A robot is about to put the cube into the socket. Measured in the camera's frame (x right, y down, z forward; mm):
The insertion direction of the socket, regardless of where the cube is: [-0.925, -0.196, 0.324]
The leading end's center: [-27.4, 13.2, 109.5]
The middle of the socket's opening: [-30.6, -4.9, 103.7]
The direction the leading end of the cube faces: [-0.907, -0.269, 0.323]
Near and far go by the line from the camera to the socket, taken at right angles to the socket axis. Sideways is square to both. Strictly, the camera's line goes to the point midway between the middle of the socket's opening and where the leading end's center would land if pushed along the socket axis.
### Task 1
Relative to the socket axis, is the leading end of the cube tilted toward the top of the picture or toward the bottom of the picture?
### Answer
Up

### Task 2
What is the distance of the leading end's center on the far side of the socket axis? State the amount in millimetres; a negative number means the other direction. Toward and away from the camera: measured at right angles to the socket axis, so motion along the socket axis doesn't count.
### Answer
+9.5

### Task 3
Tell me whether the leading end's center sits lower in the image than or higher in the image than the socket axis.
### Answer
Lower
